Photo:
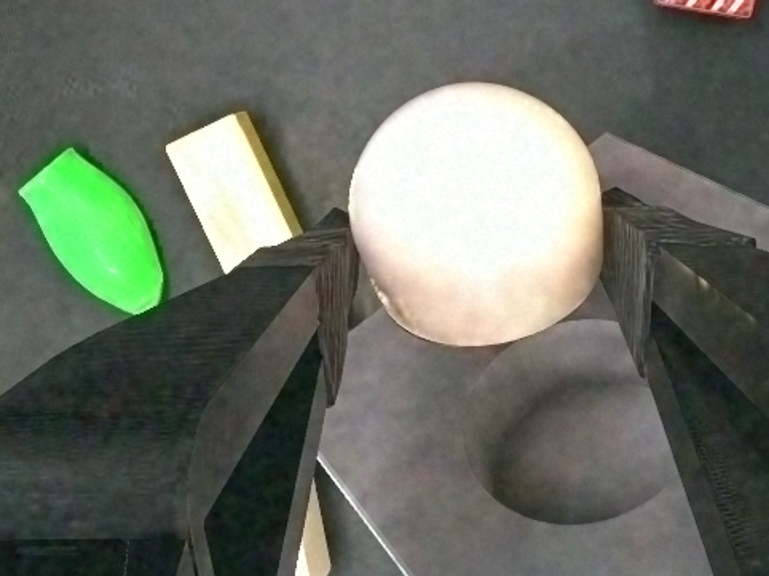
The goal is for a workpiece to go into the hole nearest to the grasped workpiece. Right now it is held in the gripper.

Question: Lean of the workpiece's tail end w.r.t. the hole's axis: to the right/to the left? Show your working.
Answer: Leading end at (489,267)
30 mm back along its center line: (453,112)
If it were straight, that would be at (429,125)
The difference has a component of 26.4 px to the right
At about 6.96 px/mm, that's 26.4 / 6.96 = 3.8 mm
Its tail end leans asin(3.8 / 30) = 7° that way, so its leading end points to the left
So: Right

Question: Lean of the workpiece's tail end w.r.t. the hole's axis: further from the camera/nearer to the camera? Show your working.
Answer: If it were straight, the workpiece would be seen about 47° from end-on
It's seen about 49° from end-on
Its tail end leans 49 - 47 = 2° further from the camera, so its leading end points nearer to the camera
So: Further

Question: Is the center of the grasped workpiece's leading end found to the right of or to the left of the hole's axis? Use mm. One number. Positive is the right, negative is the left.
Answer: -4.4

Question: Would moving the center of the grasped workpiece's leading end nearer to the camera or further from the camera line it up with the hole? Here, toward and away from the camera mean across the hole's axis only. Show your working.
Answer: Leading end at (489,267), hole at (575,412)
Gap along the axis ≈ 29.4 mm
Pushed straight in, it lands at (535,377)
Its miss has a component of 46.9 px further from the camera
Scale that way ≈ 4.64 px/mm
Offset = 46.9 / 4.64 = 10.1 mm
So: Nearer

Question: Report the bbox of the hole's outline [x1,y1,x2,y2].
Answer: [463, 319, 698, 524]

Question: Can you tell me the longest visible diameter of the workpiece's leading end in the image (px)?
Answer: 227 px

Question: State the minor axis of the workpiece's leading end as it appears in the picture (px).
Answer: 149 px

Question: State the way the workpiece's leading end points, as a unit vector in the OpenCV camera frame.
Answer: [0.22, 0.81, 0.54]

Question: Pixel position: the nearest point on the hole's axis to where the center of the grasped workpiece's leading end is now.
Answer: (532,300)
